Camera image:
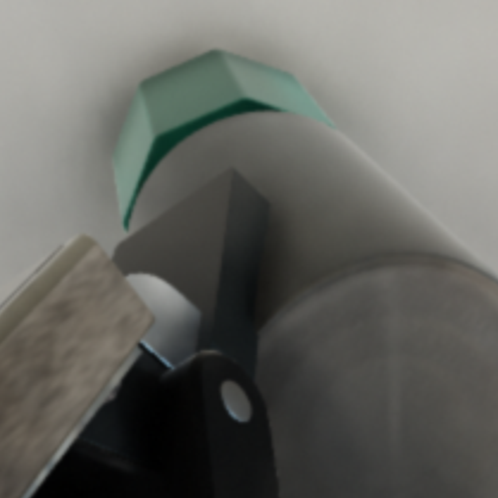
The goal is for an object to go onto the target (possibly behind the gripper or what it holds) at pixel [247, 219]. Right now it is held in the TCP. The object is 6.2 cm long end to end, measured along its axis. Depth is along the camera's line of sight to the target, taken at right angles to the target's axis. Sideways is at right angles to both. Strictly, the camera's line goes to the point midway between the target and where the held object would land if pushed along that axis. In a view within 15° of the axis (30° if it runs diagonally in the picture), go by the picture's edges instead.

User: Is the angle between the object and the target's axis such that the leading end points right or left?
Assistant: left
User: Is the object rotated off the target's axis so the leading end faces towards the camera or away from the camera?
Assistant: towards
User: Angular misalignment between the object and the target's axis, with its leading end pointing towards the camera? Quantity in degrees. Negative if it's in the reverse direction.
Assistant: 4
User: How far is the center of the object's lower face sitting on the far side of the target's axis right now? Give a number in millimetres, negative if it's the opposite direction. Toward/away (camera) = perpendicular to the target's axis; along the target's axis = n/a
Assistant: 2.6
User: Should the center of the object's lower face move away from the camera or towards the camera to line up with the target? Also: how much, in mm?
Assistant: towards, 2.6 mm
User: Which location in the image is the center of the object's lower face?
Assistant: (257, 238)
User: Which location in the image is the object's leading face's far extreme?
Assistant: (303, 345)
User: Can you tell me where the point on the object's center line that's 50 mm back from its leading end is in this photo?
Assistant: (356, 383)
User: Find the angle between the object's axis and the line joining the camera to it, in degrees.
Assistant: 26°
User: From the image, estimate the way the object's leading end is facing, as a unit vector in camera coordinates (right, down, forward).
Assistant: [-0.19, -0.35, 0.92]
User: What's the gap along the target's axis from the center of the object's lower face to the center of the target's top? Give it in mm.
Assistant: 2.8 mm
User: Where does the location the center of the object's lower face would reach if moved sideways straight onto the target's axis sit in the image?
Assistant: (250, 225)
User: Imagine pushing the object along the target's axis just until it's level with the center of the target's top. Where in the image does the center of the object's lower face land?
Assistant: (254, 232)
